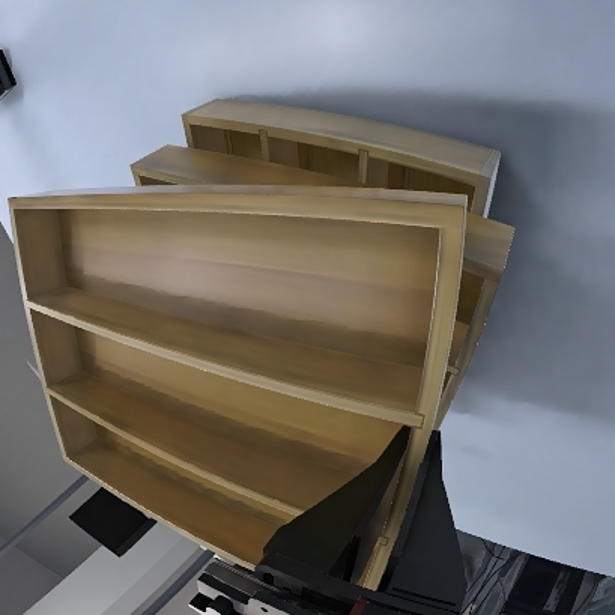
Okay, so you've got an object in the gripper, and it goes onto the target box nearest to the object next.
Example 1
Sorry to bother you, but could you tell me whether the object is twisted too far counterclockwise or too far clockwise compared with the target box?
Counterclockwise

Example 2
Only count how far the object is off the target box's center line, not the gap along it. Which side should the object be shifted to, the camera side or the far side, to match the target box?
The far side, 25 mm.

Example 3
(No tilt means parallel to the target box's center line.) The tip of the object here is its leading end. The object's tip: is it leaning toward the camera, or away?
away

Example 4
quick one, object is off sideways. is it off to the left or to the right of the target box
to the left
